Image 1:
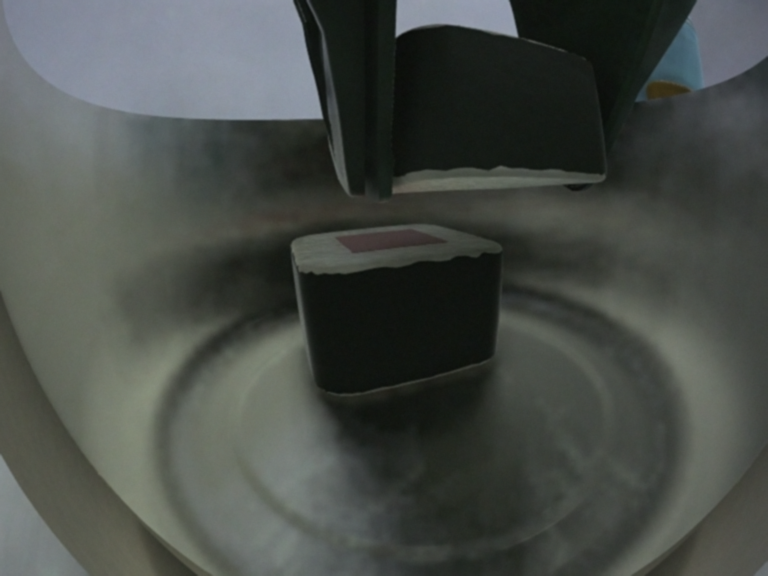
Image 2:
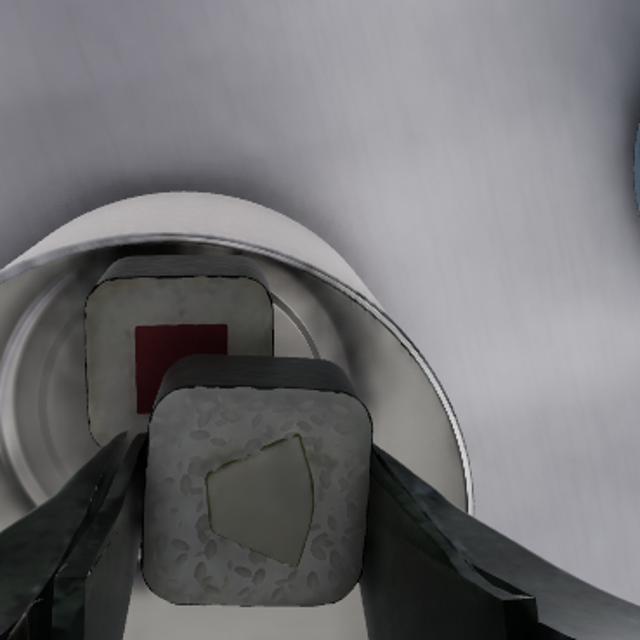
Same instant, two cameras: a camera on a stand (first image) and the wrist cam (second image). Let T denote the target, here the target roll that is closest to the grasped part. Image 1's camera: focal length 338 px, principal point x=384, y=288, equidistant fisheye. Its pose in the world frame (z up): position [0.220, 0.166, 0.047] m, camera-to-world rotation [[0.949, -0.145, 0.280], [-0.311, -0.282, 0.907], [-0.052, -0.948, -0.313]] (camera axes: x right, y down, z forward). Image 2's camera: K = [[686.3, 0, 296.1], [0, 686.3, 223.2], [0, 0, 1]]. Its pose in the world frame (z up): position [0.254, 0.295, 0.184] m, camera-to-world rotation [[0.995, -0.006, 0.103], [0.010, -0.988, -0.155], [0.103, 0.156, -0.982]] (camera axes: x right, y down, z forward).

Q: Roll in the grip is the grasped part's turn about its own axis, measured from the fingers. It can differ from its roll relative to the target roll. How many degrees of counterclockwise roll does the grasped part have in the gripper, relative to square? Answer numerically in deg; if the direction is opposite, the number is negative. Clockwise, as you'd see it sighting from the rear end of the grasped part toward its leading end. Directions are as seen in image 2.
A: 0
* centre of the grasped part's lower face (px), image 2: x=254, y=448
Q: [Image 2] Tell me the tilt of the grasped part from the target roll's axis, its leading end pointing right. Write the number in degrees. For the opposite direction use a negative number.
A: 1
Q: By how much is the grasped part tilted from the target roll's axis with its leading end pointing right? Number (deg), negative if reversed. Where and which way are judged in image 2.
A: 1
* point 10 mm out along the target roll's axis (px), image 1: x=382, y=194
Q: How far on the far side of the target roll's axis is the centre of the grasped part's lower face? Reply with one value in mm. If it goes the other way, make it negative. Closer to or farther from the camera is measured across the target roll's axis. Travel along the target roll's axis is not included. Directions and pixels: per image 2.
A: 13.5
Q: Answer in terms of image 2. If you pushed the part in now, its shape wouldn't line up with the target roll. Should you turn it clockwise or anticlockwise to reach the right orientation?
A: Turn it anticlockwise.
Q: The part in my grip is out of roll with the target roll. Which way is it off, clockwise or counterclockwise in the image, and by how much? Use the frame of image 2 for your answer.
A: Clockwise, by 4°.
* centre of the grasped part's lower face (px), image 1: x=480, y=185
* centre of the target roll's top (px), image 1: x=384, y=238
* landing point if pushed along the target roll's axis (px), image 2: x=251, y=424
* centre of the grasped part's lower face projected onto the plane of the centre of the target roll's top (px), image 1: x=480, y=242
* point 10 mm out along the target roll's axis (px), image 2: x=177, y=385
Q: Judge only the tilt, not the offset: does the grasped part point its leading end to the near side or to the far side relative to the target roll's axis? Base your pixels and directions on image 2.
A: far side
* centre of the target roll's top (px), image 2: x=180, y=368
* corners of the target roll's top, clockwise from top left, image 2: x=80, y=277, x=274, y=275, x=273, y=452, x=87, y=459
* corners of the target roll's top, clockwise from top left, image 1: x=287, y=236, x=428, y=221, x=520, y=246, x=297, y=274
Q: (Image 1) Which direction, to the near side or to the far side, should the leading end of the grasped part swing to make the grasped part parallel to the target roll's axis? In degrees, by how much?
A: far side, 5 deg
